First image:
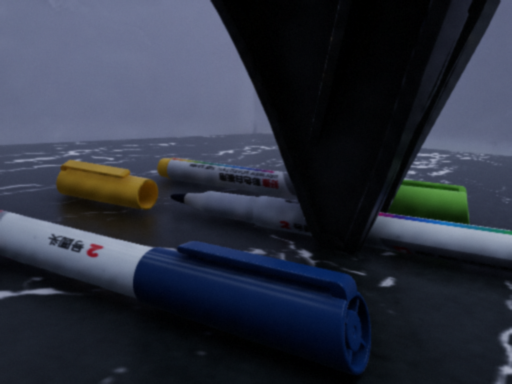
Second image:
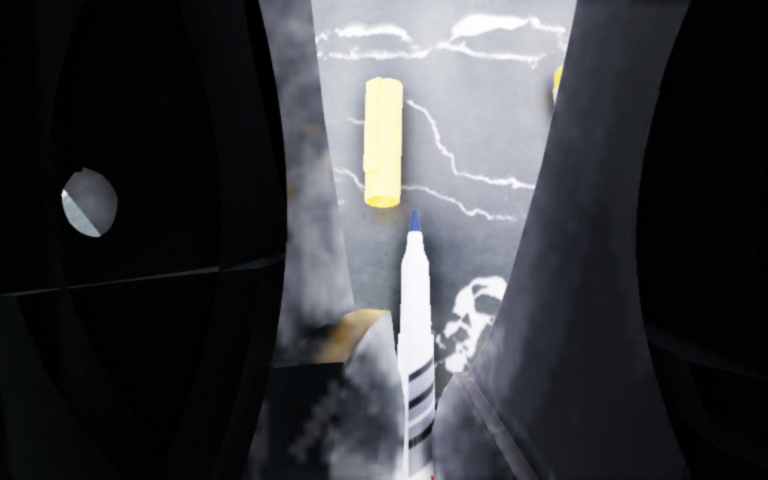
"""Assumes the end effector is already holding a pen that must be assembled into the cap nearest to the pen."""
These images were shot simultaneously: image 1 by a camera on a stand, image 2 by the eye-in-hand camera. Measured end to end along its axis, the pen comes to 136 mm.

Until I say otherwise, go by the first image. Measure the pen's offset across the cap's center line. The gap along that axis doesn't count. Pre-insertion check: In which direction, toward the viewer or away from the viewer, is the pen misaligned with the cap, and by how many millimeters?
Away from the viewer, 10.0 mm
